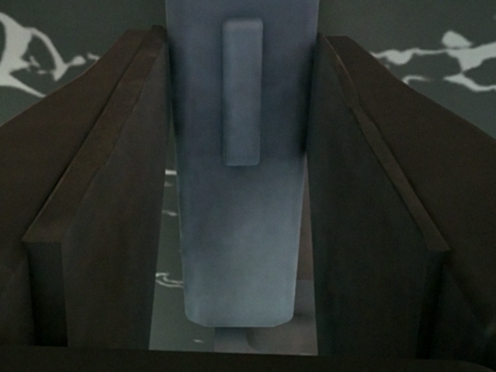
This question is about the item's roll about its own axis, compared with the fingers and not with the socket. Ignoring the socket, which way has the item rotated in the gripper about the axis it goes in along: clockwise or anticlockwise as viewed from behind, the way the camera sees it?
anticlockwise
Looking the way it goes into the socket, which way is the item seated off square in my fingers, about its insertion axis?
Counterclockwise
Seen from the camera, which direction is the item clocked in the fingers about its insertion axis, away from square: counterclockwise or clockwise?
counterclockwise
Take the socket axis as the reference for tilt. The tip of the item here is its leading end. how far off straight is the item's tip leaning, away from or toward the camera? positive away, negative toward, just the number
-10°
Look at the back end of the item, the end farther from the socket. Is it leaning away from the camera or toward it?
Away
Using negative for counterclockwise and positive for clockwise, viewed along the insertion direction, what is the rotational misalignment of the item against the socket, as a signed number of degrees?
-3°
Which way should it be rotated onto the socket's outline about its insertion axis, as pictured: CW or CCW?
CW
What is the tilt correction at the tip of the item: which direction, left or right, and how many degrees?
Left, 2°
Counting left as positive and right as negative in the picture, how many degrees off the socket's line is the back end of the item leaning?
2°
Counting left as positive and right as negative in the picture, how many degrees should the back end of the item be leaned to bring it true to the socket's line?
-2°
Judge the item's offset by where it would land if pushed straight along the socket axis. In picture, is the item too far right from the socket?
No
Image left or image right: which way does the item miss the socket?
Image left
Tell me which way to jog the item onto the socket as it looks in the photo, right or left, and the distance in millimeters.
Right, 14 millimeters
